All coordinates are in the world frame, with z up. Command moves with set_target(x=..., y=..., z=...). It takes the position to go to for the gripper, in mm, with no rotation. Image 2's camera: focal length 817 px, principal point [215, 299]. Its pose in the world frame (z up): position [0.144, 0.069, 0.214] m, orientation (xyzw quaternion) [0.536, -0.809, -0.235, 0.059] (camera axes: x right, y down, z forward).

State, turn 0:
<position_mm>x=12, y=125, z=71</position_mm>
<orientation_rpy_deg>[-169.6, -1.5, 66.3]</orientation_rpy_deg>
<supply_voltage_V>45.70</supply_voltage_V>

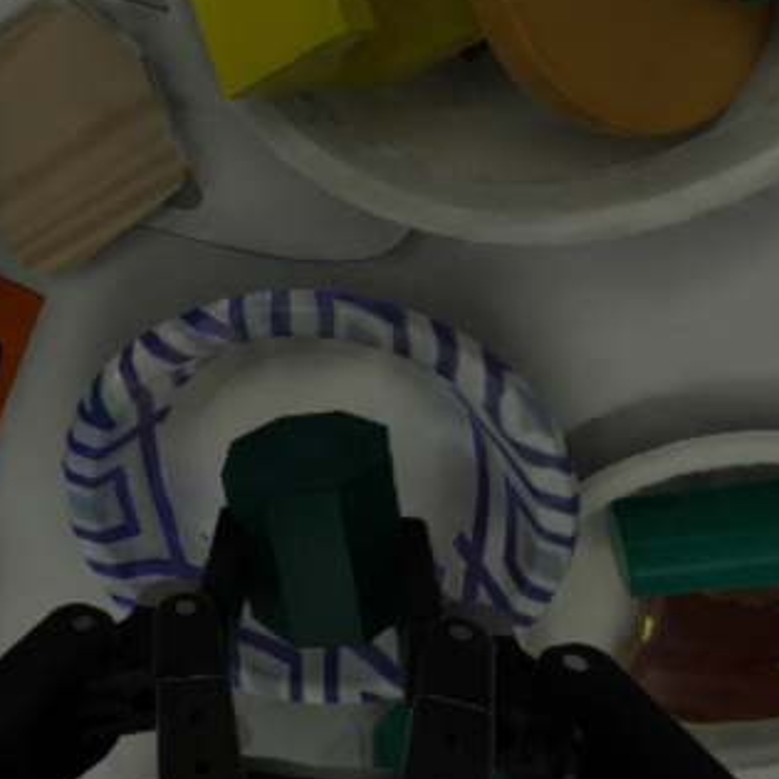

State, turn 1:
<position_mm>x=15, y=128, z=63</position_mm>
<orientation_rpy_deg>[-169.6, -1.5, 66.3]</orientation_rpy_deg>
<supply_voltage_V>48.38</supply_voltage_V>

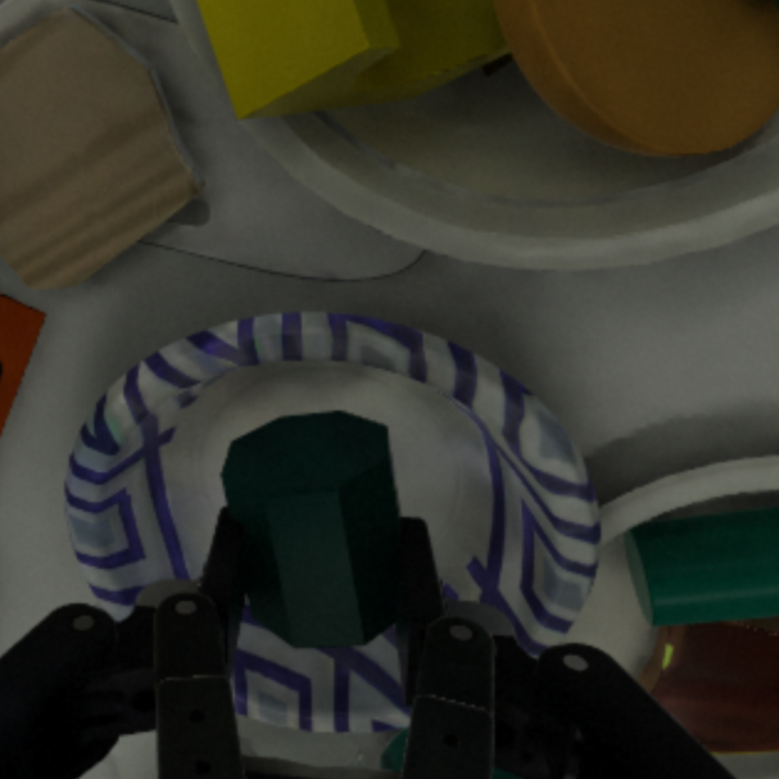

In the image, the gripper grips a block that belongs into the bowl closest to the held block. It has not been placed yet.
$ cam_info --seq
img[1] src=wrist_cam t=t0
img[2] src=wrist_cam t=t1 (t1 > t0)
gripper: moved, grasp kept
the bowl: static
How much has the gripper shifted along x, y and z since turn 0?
x=3, y=3, z=-8
